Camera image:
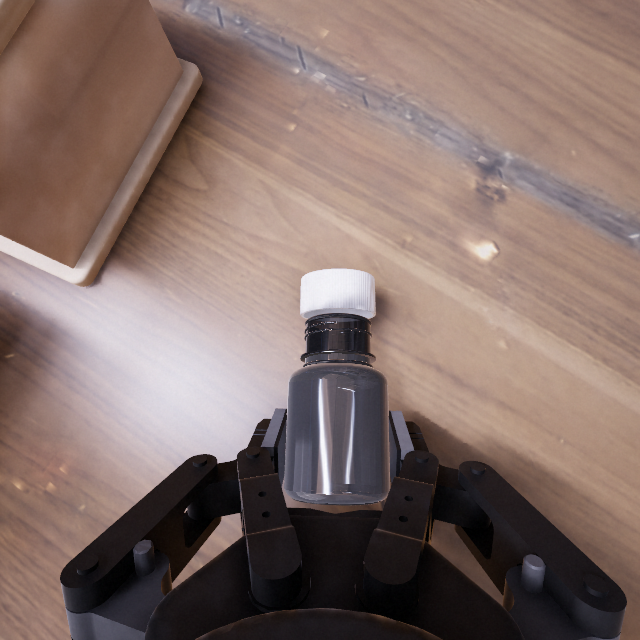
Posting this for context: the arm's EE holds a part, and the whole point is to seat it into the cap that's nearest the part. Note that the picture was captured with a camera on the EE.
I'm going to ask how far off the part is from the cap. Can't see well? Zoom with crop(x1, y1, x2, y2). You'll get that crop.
crop(200, 250, 480, 530)
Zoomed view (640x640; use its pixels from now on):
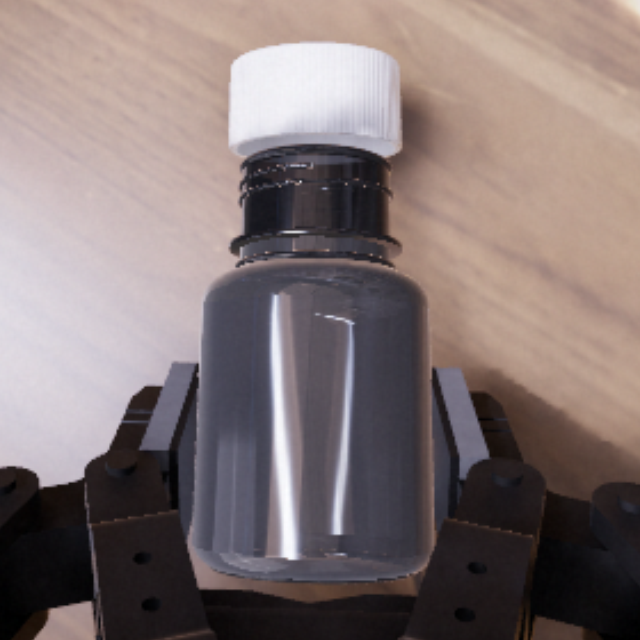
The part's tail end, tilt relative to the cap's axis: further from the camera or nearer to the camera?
nearer
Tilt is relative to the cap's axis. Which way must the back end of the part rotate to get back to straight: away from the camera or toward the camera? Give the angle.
Away from the camera, 6°
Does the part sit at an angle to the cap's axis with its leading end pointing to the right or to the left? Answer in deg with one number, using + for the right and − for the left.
1
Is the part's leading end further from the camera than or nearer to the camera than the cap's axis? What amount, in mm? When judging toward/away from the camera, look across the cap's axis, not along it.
Can't tell exactly from this view: somewhere between 0.0 mm and 11.0 mm further. I'd look again from closer, or from another side.
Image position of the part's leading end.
[315, 165]
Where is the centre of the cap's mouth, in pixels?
[315, 149]
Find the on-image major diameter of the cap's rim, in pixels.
157 px
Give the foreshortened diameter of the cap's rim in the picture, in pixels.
30 px
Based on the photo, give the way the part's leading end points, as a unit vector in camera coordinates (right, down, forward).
[0.02, -0.96, 0.29]
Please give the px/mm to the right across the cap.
4.7
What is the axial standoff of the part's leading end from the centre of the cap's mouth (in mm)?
3.1 mm
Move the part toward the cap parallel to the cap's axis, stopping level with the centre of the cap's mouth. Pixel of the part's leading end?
[315, 151]
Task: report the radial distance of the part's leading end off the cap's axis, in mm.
1.5 mm
